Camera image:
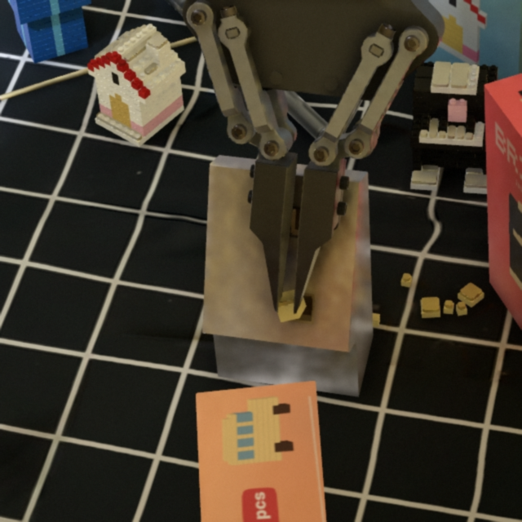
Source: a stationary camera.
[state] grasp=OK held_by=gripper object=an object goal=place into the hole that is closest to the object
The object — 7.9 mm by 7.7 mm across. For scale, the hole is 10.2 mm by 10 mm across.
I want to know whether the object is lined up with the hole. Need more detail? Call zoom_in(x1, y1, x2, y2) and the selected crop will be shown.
zoom_in(250, 240, 350, 340)
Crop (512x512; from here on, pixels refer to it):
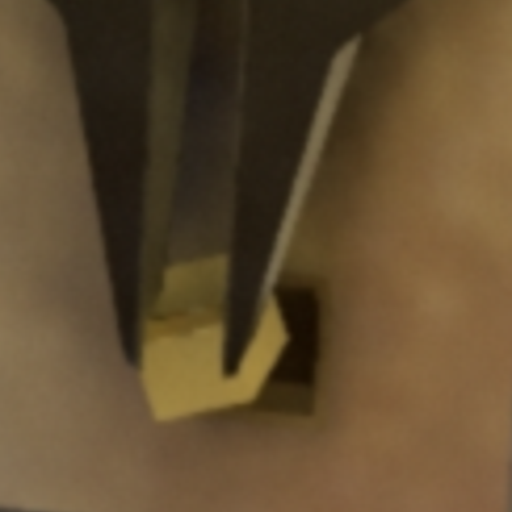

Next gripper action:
Tilt the object's back end 5° up in the image, pivoting on its leading end. Twist it 21° clockwise, as seen from its back end. Move the object 2 mm right and 4 mm down in the image. Then slide it straight in.

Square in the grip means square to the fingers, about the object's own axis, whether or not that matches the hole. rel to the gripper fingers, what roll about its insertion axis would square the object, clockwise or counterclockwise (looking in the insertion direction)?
clockwise

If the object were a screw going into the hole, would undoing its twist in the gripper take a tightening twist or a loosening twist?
It would take a tightening twist of 23 degrees.
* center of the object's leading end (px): [224, 303]
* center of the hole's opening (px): [252, 345]
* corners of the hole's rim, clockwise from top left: [190, 273], [321, 290], [313, 417], [183, 401]
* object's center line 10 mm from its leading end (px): [193, 355]
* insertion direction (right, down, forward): [0.24, -0.29, 0.93]
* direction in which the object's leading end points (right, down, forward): [0.24, -0.37, 0.90]
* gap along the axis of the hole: 1 mm
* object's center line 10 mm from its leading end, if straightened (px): [194, 344]
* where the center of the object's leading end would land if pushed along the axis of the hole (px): [229, 297]
